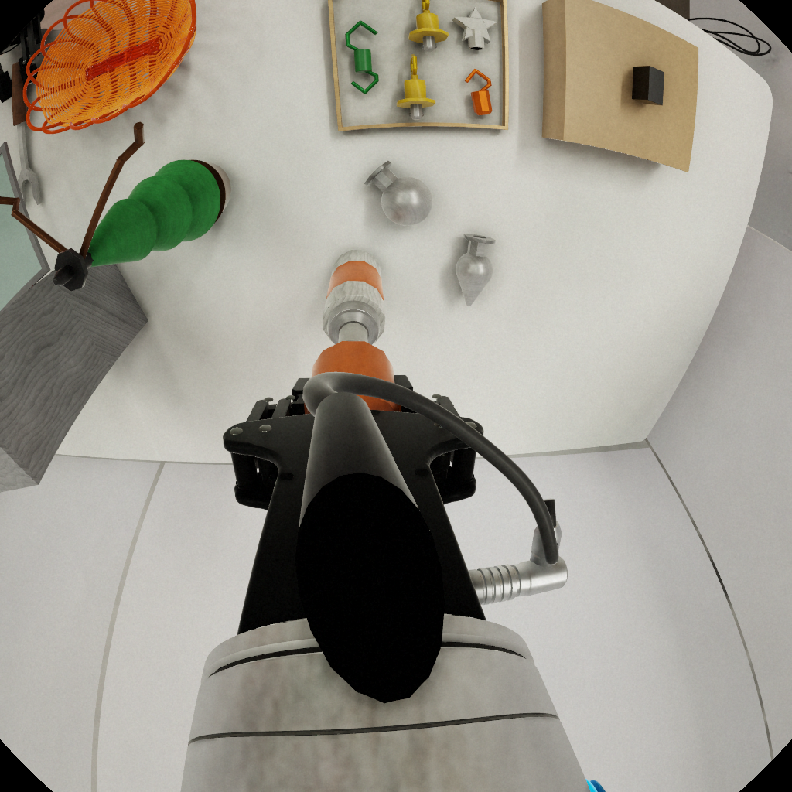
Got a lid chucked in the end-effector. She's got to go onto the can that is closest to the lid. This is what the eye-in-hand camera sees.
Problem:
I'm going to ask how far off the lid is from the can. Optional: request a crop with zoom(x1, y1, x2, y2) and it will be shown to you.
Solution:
zoom(290, 270, 430, 410)
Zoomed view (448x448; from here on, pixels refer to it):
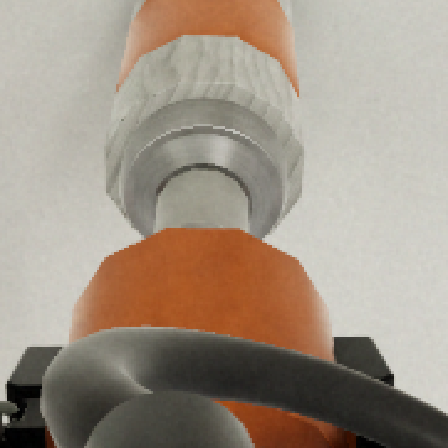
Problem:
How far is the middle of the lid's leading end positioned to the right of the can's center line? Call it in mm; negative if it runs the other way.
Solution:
0.5
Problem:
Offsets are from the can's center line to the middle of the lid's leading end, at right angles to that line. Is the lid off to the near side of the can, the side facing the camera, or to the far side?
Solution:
near
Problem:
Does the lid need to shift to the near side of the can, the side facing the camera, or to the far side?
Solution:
far
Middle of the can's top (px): (200, 262)
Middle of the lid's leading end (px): (200, 333)
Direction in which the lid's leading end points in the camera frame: [-0.10, -0.66, 0.74]
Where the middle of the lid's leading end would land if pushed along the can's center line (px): (203, 244)
